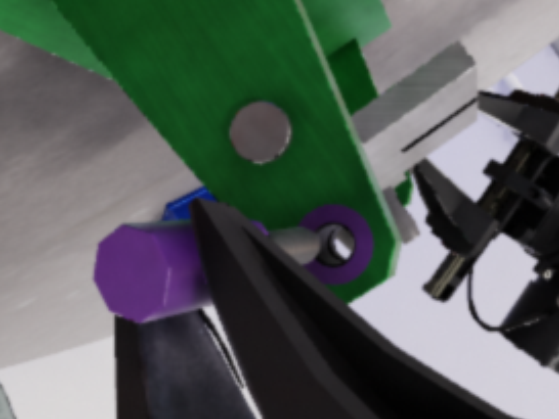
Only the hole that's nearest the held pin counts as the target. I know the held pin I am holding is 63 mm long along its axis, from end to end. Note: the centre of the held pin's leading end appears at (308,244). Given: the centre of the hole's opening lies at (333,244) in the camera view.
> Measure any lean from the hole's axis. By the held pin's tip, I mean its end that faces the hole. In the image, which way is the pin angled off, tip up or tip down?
Tip up

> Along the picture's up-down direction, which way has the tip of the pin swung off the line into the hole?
Upward

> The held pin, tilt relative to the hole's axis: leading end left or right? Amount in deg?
right, 12 degrees

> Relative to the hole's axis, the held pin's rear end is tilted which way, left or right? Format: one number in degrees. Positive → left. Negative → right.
12

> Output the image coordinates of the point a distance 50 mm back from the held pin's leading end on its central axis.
(178,266)

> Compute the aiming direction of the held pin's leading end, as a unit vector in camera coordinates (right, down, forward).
[0.42, 0.15, 0.90]

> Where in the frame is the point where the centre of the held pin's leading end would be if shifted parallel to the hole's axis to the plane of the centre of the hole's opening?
(313,243)
